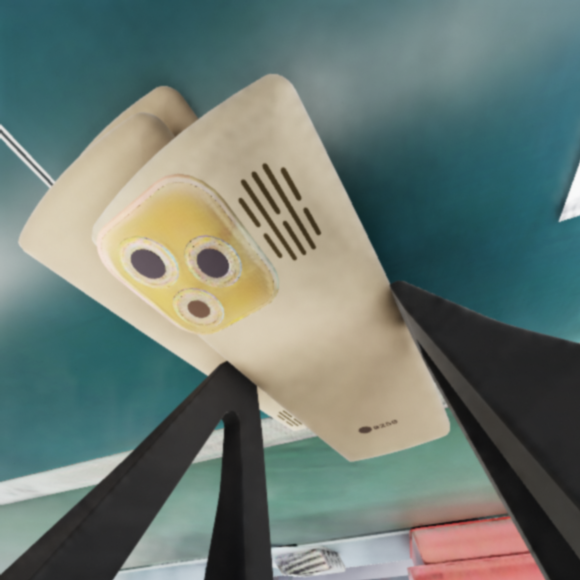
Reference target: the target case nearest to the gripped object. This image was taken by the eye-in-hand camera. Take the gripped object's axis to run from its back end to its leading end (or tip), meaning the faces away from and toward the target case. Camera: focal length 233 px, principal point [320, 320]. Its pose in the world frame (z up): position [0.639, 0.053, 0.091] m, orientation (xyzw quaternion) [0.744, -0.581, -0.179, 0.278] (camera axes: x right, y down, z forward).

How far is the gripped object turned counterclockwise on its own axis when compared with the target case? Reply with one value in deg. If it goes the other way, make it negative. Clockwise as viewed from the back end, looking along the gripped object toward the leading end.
-2

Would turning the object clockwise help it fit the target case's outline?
No.

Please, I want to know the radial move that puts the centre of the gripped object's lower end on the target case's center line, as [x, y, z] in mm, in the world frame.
[-12.5, 28.3, 0.0]

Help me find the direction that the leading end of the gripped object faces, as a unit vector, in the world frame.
[-0.02, -0.02, -1.00]

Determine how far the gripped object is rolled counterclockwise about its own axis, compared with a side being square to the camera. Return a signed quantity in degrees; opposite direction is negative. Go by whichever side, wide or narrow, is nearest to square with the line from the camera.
24

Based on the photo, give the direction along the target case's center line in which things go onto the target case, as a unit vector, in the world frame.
[0.00, 0.00, -1.00]

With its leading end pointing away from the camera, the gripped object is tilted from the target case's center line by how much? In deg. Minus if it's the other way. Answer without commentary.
1

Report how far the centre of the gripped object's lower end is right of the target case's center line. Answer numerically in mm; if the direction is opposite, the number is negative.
30

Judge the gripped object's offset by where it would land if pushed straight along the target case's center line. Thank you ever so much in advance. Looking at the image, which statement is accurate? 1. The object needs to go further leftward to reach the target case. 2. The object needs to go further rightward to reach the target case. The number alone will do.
1

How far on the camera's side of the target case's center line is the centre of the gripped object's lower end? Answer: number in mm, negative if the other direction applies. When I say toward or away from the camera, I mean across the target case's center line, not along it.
8

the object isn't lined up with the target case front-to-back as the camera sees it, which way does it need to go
back, away from the camera

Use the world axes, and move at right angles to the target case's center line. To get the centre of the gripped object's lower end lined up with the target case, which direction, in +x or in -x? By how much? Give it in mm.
-x, 12 mm

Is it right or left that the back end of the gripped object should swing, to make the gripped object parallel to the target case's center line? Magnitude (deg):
Right, 1°

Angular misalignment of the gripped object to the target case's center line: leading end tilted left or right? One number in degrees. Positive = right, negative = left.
1

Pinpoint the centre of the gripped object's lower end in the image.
[332, 358]

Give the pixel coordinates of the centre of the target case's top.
[250, 354]

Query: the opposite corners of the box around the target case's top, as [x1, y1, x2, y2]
[12, 128, 373, 435]

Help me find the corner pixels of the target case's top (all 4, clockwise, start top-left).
[123, 128], [373, 407], [296, 435], [12, 252]

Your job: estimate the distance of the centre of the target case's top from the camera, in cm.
9.4 cm

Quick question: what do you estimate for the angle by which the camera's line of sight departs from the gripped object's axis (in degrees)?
47°

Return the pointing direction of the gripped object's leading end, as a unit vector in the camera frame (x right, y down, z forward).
[-0.04, -0.60, 0.80]

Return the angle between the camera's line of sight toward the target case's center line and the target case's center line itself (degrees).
48°

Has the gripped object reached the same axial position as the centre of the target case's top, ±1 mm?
No

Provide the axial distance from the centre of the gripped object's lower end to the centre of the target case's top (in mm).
8 mm

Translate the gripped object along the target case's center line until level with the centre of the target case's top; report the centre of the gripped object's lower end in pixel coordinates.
[330, 342]
